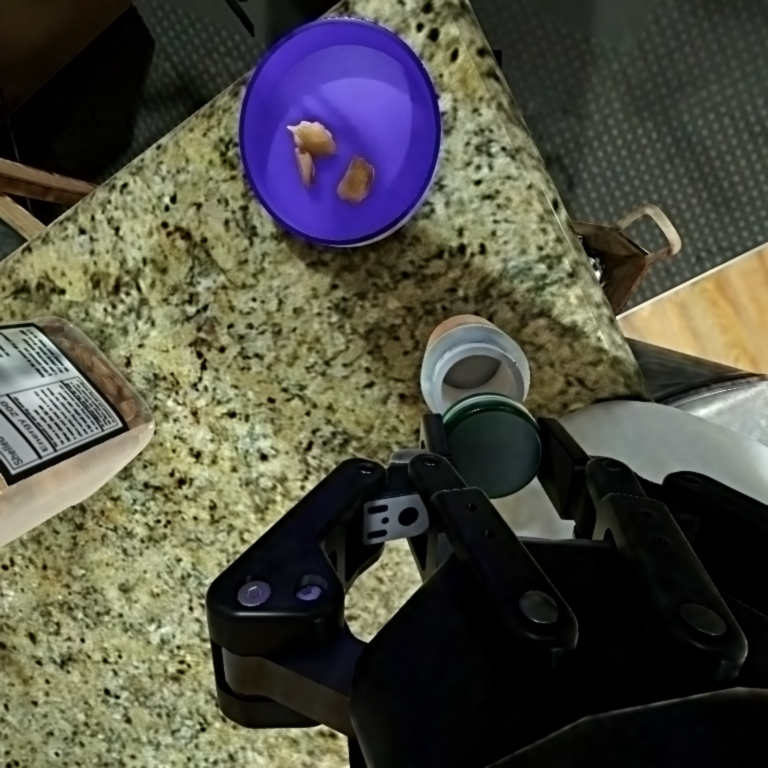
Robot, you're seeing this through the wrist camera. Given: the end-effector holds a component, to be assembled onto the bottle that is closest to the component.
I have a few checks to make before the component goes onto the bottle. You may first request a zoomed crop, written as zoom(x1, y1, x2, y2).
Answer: zoom(370, 310, 600, 540)
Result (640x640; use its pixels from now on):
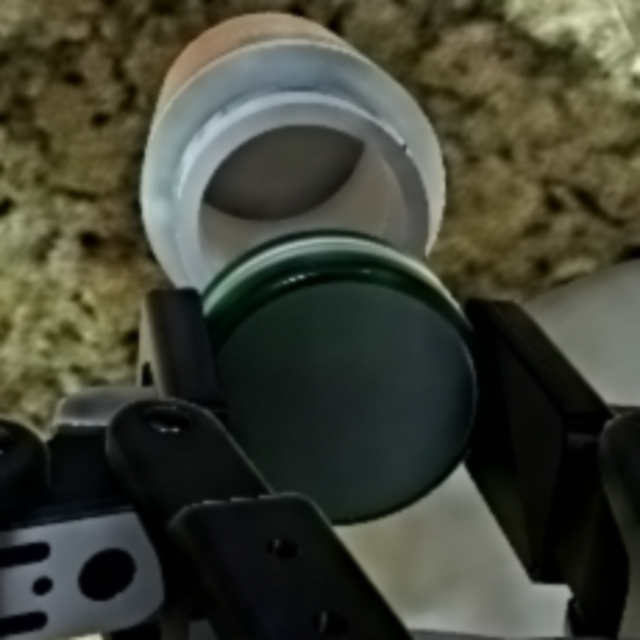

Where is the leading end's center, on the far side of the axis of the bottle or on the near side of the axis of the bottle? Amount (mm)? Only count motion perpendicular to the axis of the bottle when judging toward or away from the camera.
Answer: Far side, 15.8 mm

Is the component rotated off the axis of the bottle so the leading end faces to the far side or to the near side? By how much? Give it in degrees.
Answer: Near side, 7 deg

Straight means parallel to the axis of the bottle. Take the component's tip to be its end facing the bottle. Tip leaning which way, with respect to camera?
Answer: Toward the camera.

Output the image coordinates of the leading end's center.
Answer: (318, 357)

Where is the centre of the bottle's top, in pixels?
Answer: (301, 225)

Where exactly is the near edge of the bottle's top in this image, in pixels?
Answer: (264, 107)

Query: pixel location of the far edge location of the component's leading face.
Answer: (354, 472)

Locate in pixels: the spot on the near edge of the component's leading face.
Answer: (280, 234)

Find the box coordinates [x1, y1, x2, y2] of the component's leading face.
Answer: [180, 227, 459, 477]

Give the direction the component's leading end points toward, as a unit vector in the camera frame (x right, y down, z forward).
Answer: [0.04, -0.33, 0.94]

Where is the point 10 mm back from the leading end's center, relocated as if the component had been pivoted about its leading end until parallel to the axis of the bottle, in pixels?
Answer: (326, 383)

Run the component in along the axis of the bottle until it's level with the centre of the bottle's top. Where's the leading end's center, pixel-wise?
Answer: (310, 326)
